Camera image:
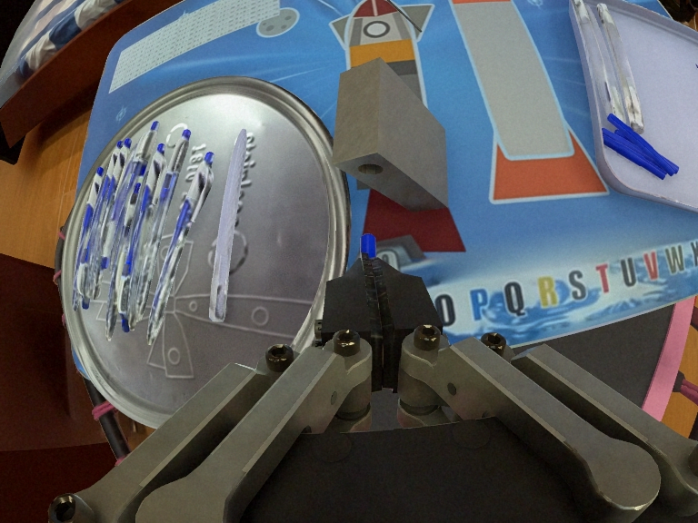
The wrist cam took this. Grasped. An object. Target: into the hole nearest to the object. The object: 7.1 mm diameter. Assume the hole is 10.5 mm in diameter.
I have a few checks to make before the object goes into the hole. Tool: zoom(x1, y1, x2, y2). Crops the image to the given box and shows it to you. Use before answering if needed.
zoom(310, 150, 460, 300)
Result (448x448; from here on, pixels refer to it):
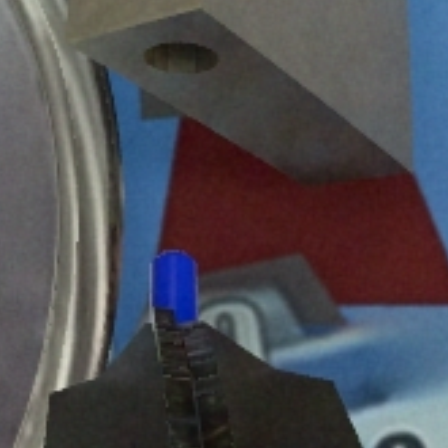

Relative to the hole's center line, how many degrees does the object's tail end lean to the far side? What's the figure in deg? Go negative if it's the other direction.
-9.9

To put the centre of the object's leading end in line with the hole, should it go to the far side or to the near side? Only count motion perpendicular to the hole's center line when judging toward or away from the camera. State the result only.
near side

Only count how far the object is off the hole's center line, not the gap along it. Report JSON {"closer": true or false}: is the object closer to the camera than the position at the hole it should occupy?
{"closer": false}

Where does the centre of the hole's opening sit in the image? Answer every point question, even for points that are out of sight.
(181, 58)

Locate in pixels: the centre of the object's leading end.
(173, 255)

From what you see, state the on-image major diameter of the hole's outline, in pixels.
76 px

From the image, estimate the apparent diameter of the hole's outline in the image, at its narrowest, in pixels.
31 px

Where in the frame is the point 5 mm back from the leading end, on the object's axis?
(173, 290)

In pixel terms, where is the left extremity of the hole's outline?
(142, 56)

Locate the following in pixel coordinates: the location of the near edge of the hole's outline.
(182, 42)

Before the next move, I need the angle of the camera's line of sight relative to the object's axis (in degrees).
66.5 degrees

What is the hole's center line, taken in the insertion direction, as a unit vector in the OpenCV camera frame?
[0.06, -0.99, 0.16]

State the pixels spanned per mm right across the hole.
7.2

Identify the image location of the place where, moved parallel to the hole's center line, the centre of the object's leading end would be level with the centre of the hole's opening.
(182, 64)

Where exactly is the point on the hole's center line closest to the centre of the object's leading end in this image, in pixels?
(172, 251)

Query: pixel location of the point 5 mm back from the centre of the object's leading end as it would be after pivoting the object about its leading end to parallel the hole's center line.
(171, 292)
